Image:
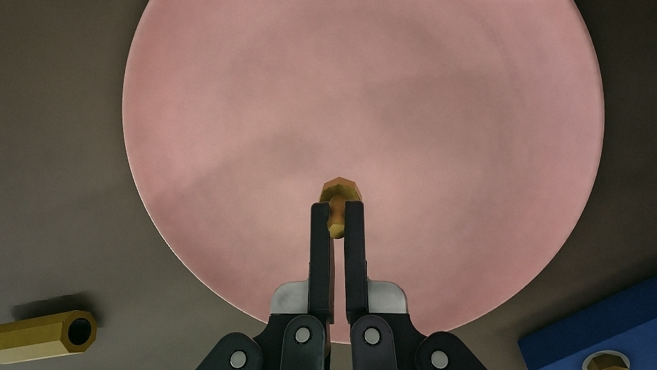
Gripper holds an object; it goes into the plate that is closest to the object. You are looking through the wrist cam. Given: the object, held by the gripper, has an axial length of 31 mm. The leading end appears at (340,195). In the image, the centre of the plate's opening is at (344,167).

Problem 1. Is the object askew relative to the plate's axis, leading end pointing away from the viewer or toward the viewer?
away
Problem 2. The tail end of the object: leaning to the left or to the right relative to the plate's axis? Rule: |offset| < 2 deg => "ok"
right
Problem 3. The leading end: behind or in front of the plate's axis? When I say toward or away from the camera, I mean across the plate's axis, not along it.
behind
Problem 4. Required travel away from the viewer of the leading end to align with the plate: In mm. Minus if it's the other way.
-8.0
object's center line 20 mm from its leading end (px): (338,216)
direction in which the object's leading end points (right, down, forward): [0.07, -0.35, 0.93]
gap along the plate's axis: 10.8 mm
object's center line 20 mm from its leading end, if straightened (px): (334,219)
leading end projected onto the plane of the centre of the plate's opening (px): (343,184)
